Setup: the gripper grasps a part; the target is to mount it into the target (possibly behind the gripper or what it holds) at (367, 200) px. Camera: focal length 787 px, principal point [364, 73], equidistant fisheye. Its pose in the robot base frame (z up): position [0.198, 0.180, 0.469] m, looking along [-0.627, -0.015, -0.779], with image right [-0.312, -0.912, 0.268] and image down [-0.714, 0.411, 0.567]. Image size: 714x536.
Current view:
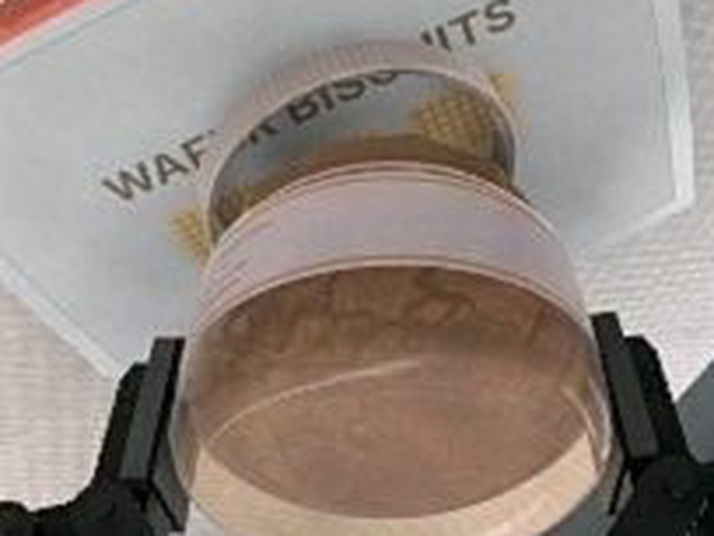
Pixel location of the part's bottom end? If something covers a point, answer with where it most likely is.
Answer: [386, 264]
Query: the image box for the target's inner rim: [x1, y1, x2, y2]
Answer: [214, 74, 508, 298]
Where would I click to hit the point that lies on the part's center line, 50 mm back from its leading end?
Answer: [390, 437]
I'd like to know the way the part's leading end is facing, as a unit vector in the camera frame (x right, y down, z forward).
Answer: [0.01, -0.48, 0.88]
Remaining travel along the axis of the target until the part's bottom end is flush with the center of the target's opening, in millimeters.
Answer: 18.6 mm
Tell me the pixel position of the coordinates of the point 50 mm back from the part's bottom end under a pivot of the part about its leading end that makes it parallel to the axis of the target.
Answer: [458, 443]
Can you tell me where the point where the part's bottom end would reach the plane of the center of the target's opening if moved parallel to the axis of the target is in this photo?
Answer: [365, 211]
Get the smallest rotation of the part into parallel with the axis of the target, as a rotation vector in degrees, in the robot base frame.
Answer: [13, -12, 0]
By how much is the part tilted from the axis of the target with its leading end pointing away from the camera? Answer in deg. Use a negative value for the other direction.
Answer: 11
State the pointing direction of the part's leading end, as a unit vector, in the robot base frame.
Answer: [-0.21, -0.22, -0.95]
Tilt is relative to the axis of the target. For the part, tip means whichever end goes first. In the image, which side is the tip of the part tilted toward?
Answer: Right
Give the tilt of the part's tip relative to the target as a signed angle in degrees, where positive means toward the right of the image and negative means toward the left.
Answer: +13°
